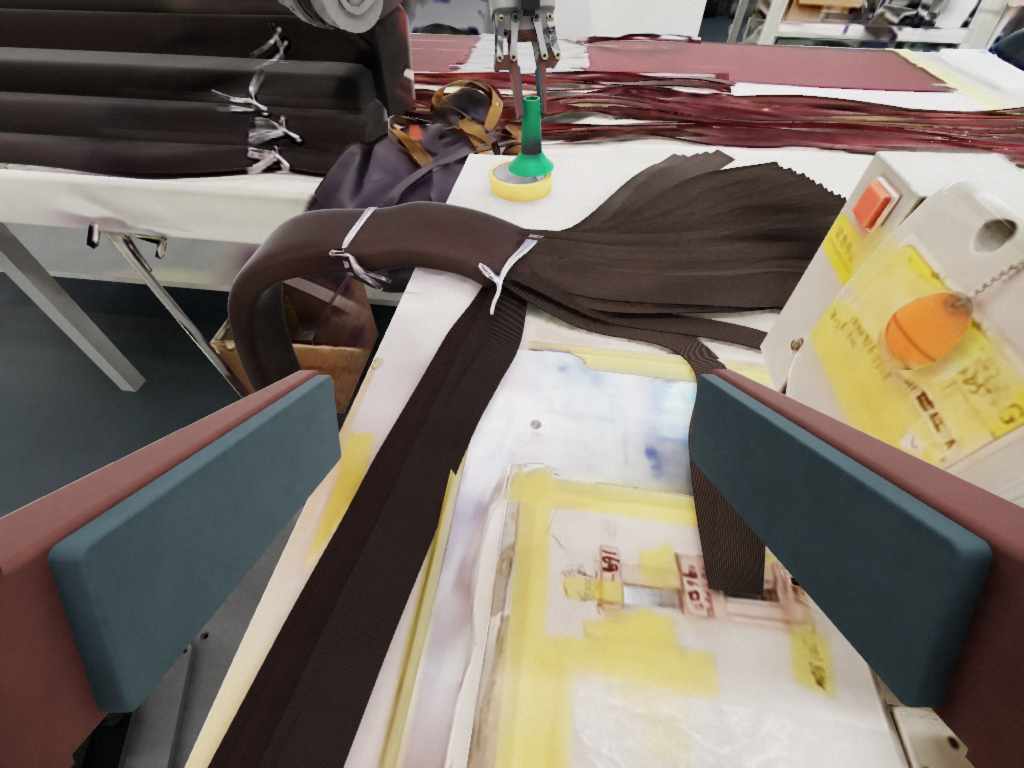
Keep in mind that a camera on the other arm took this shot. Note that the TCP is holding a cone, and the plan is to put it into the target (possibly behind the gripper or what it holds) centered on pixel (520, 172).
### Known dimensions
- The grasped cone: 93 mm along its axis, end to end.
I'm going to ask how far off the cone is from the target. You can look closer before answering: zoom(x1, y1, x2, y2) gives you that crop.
zoom(460, 70, 600, 210)
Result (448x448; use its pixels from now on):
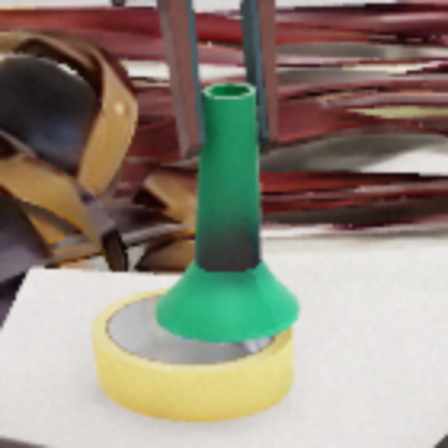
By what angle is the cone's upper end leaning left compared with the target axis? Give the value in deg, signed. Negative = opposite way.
2.1
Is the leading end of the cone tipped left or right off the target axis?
Right
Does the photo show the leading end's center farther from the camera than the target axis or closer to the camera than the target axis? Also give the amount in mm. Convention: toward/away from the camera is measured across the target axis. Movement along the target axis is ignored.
Hard to tell from this view: somewhere between 5.0 mm closer and 10.0 mm farther. A closer look or another angle would help.
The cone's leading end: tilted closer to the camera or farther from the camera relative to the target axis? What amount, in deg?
2.1 degrees closer
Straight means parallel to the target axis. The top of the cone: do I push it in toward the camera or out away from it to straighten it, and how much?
In toward the camera, 2.1 degrees
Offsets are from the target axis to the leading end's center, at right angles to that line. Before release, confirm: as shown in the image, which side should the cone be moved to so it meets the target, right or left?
Left
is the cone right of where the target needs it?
yes
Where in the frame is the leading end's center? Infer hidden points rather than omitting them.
[227, 312]
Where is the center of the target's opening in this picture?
[192, 328]
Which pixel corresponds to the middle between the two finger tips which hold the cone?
[229, 143]
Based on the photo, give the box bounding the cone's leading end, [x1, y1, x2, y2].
[155, 284, 299, 342]
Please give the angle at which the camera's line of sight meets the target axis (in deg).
66.1
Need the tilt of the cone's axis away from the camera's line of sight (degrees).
68.7
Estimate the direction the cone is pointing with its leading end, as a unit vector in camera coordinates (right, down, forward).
[0.03, 0.69, 0.73]
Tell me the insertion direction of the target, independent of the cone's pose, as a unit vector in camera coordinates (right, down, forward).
[0.00, 0.66, 0.75]
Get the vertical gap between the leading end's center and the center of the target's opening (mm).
4.4
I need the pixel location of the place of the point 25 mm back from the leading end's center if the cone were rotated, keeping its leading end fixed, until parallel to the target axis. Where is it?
[229, 257]
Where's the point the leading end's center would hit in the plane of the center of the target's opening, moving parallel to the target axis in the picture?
[227, 321]
